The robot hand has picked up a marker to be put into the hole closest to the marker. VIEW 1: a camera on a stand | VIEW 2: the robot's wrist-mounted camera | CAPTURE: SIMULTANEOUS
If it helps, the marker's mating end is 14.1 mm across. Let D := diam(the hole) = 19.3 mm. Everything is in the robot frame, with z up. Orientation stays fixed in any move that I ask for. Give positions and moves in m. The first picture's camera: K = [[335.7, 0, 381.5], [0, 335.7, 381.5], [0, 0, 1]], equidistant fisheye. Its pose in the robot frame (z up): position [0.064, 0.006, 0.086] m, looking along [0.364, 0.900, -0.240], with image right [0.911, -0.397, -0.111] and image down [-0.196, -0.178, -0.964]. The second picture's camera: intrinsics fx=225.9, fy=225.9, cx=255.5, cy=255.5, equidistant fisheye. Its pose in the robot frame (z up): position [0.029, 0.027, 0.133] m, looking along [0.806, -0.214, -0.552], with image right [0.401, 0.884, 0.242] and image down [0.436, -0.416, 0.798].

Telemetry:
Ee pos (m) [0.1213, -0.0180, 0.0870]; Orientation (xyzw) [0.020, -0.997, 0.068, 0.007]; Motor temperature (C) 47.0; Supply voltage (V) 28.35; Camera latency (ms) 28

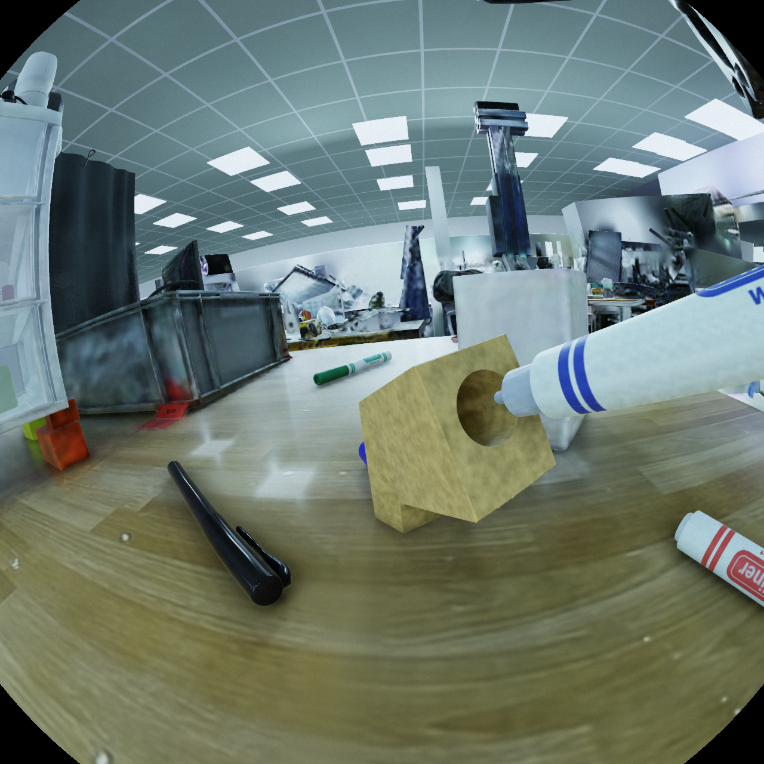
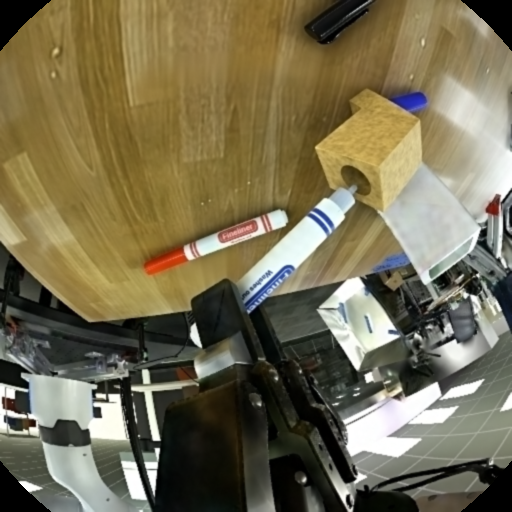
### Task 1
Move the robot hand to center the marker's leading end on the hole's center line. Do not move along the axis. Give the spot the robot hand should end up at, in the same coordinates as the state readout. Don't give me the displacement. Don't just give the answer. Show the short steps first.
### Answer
Now at [0.1213, -0.0180, 0.0870]
Move by [-0.0011, -0.0007, -0.0015]
x: 0.1213 - 0.0011 = 0.1202
y: -0.0180 - 0.0007 = -0.0187
z: 0.0870 - 0.0015 = 0.0855
So: [0.1202, -0.0187, 0.0855]

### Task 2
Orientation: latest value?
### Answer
[0.020, -0.997, 0.068, 0.007]
